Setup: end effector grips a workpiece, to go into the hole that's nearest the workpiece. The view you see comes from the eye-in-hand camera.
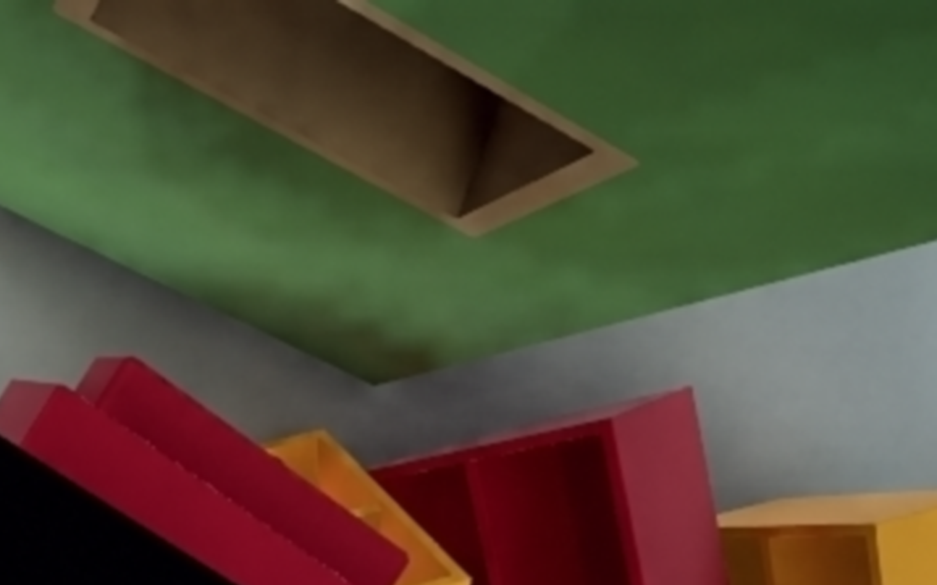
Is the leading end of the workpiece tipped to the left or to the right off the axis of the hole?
right

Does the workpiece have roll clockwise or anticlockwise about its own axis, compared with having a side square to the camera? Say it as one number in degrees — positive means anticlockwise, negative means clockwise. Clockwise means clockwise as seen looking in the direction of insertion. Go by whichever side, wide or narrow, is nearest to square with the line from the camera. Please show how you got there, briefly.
Across its leading end, its midline runs from (112, 351) to (387, 548)
Square to the camera, that would run from (105, 358) to (410, 552)
So it's rolled about 22° clockwise
Answer: -22

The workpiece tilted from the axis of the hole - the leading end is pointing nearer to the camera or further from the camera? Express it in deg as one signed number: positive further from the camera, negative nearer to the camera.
-4

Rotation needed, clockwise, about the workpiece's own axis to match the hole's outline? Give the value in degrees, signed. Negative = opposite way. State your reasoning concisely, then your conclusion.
Across its leading end, its midline runs from (112, 351) to (387, 548)
Matched to the hole, that would run from (109, 351) to (392, 549)
So it's rolled about 4° clockwise
Answer: -4
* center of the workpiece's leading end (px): (257, 454)
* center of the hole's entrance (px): (330, 82)
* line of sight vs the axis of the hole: 62°
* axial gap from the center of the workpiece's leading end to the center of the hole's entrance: 25.8 mm
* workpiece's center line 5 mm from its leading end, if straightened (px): (231, 522)
